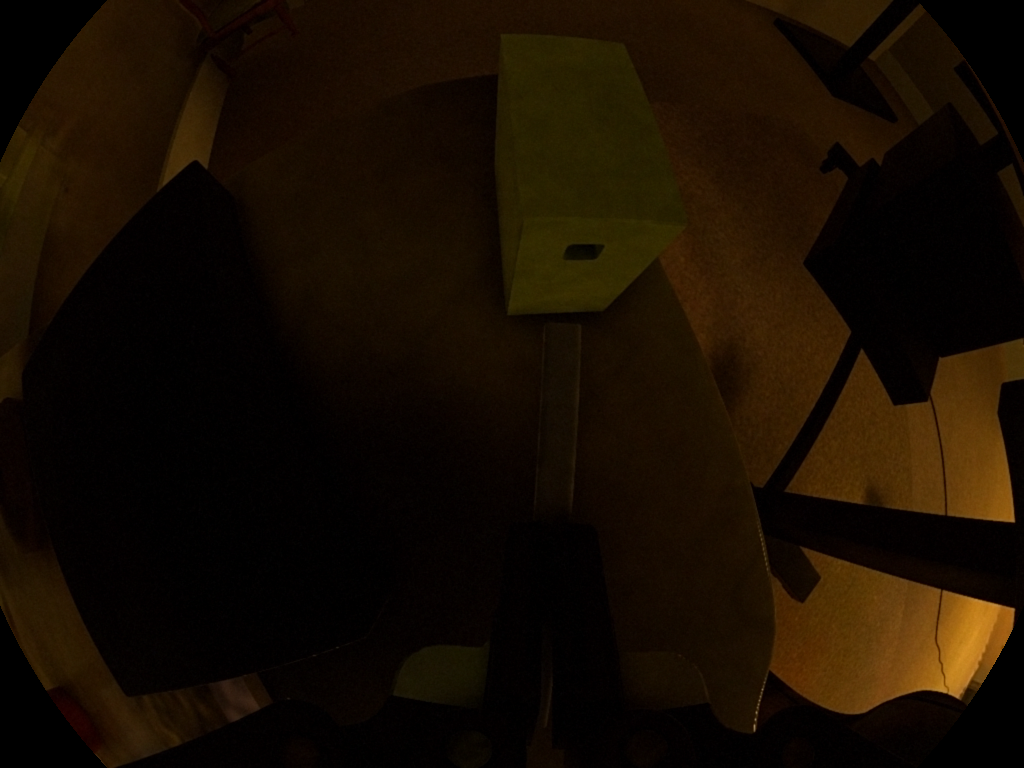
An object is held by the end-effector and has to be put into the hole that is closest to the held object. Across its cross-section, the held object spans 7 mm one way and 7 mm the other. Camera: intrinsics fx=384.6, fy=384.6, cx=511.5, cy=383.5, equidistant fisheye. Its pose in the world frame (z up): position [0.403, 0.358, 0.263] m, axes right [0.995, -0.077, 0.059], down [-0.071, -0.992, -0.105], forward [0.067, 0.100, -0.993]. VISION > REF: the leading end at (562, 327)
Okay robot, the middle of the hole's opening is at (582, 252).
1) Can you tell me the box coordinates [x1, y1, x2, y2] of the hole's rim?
[560, 244, 606, 260]

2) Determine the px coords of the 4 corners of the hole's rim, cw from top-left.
(568, 244), (606, 244), (596, 260), (560, 260)

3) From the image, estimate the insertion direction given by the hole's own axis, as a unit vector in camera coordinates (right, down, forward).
[-0.08, -0.99, 0.10]

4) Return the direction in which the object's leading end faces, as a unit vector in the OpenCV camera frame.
[0.06, -1.00, 0.08]

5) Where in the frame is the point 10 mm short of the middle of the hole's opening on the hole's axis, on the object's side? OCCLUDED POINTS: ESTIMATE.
(589, 298)

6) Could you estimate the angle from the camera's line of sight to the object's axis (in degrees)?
77 deg

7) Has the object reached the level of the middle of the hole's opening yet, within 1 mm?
No

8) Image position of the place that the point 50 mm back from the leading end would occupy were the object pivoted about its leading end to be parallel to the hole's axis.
(580, 574)

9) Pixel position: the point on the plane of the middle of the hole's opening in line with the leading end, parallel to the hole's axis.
(554, 260)

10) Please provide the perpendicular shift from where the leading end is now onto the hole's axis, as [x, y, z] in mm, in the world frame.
[5.3, 0.0, 3.6]

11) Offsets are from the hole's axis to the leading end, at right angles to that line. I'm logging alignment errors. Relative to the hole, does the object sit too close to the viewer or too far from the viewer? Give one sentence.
It sits too far from the viewer.

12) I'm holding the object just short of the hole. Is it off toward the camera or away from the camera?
It's off away from the camera.

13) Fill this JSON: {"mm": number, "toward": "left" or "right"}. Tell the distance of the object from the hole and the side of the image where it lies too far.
{"mm": 6.0, "toward": "left"}

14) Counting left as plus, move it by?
-6.0 mm

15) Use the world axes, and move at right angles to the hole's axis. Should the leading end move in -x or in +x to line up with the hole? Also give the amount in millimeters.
+x, 5.3 mm

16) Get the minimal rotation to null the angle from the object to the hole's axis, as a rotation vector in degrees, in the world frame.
[-2, 0, 8]

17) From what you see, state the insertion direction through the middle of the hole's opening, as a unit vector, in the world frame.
[0.00, 1.00, 0.00]
